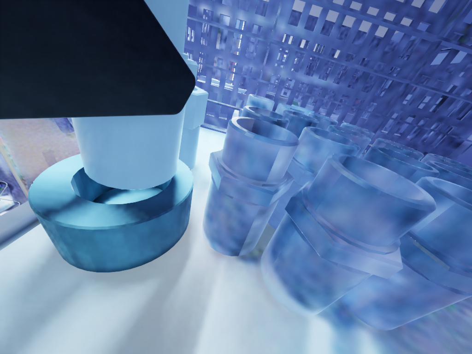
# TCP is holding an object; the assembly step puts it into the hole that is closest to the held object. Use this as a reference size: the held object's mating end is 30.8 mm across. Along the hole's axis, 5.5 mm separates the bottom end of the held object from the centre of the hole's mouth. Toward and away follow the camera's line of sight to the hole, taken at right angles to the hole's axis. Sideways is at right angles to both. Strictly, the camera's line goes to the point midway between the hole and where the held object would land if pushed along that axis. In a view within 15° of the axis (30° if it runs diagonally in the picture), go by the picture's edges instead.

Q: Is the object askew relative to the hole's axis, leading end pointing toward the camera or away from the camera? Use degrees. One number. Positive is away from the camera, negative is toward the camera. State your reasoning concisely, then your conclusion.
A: If it were straight, the object would be seen about 59° from end-on
It's seen about 55° from end-on
Its upper end leans 59 - 55 = 4° toward the camera, so its leading end points away from the camera
Final answer: 4
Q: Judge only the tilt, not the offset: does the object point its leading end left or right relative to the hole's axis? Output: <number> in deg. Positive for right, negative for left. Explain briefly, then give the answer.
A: Leading end at (136, 165)
10 mm back along its center line: (135, 142)
If it were straight, that would be at (133, 142)
The difference has a component of 1.6 px right
At about 3.18 px/mm, that's 1.6 / 3.18 = 0.5 mm
Its upper end leans asin(0.5 / 10) = 3° that way, so its leading end points left
Final answer: -3
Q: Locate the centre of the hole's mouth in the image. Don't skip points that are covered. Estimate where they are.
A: (127, 175)
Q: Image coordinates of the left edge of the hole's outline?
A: (71, 180)
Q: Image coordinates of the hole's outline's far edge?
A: (126, 155)
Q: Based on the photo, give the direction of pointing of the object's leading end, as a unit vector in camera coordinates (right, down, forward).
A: [-0.31, 0.78, 0.54]
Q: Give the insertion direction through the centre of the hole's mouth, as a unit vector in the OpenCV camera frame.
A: [-0.24, 0.82, 0.53]
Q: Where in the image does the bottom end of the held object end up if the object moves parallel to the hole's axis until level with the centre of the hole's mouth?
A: (137, 176)
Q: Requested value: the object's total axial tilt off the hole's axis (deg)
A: 5 degrees
